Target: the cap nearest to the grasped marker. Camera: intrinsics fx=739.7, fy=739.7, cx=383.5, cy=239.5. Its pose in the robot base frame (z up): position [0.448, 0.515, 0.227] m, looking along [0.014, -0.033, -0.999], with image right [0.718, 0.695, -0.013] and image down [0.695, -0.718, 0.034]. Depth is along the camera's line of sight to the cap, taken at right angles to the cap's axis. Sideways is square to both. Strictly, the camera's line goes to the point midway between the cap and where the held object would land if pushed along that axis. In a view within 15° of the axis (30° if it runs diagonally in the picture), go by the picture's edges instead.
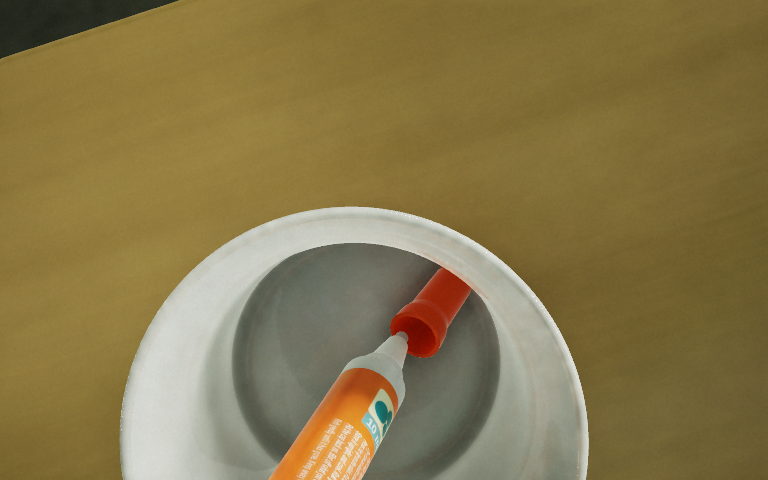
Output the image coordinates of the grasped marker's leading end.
x=402, y=335
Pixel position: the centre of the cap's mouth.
x=414, y=335
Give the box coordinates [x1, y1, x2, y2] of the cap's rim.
[394, 316, 435, 354]
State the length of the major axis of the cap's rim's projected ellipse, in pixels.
46 px
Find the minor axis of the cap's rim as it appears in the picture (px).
32 px
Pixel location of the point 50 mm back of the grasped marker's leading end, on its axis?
x=335, y=447
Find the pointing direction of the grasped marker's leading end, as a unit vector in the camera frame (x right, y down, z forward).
[0.32, -0.38, 0.87]
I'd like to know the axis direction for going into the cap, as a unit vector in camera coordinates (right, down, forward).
[0.46, -0.49, 0.74]
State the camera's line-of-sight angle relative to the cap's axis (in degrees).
46 degrees
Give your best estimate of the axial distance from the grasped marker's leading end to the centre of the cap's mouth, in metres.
0.0013 m
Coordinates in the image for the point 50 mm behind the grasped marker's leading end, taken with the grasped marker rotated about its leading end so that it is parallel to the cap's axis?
x=306, y=464
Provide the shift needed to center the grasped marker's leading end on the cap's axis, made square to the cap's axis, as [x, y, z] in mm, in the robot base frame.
[2.2, 1.6, 1.3]
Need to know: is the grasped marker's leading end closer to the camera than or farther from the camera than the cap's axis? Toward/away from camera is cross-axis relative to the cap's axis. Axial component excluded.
farther
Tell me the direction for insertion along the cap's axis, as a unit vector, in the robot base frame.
[0.00, 0.65, -0.76]
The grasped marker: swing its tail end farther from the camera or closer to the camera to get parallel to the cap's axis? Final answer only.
farther
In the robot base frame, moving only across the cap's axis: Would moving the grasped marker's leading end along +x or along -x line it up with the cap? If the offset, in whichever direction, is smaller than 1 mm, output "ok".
+x
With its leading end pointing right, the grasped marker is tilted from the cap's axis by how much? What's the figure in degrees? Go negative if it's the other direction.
-3
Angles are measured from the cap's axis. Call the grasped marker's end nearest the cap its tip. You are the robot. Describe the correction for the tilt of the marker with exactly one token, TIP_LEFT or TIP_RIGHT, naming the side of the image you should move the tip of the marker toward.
TIP_RIGHT
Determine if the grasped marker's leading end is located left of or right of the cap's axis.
left
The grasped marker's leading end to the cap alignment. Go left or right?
right
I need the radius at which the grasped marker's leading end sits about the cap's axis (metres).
0.0030 m
